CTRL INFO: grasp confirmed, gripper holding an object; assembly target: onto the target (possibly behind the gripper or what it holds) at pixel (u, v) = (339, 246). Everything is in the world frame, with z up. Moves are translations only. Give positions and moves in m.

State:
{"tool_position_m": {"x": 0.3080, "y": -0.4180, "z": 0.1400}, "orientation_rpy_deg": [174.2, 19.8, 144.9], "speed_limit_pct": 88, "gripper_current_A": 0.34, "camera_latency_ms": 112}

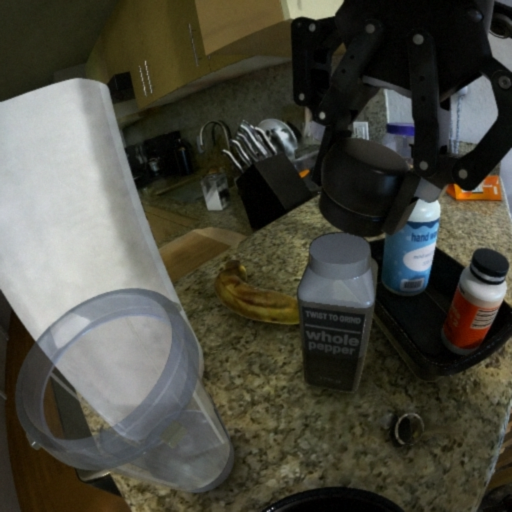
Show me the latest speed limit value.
88%
